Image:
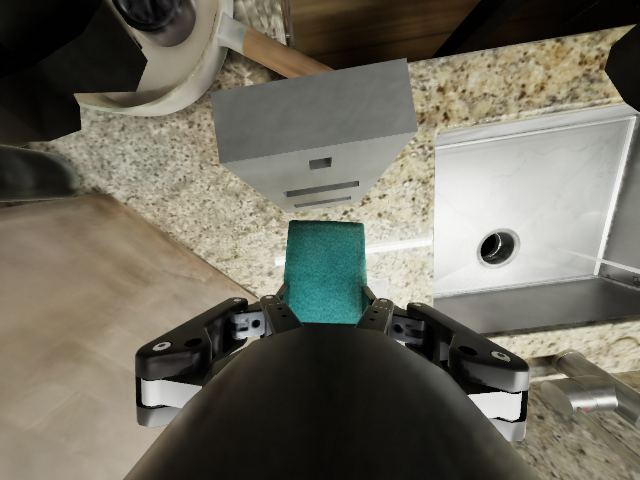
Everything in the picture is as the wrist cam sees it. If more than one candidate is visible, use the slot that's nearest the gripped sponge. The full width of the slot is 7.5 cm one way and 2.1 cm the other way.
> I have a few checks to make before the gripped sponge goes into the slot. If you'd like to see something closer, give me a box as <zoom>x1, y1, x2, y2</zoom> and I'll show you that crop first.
<zoom>220, 140, 440, 360</zoom>
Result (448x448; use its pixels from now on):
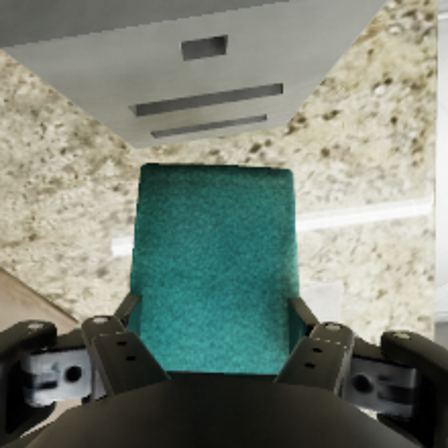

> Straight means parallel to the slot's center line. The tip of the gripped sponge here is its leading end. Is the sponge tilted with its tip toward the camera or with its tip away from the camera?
It's tilted 15° with its tip away from the camera.

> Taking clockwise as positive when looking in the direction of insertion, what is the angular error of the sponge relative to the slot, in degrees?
3°

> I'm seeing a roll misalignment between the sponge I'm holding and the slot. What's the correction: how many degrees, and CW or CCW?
3° CCW

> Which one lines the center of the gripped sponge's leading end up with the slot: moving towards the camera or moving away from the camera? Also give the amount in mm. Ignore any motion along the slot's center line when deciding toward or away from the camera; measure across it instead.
Can't tell exactly from this view: somewhere between 12.0 mm towards and 3.0 mm away. A closer look or another angle would help.

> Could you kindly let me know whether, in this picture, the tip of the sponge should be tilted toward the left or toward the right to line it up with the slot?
The tip should be tilted toward the left.

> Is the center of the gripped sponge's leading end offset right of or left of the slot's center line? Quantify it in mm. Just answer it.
0.0 mm

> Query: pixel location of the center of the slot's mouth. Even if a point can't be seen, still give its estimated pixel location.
[208, 99]

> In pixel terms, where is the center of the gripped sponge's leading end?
[218, 170]

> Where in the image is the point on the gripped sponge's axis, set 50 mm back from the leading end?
[217, 276]

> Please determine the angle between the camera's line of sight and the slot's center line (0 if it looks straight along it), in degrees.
74°

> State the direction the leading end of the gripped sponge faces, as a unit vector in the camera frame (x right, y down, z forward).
[0.02, -0.96, 0.26]

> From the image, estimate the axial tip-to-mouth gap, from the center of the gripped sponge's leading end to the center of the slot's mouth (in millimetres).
34.1 mm

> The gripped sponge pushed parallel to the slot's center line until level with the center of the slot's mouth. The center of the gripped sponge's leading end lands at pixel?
[208, 100]

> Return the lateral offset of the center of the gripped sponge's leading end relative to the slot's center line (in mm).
0.6 mm
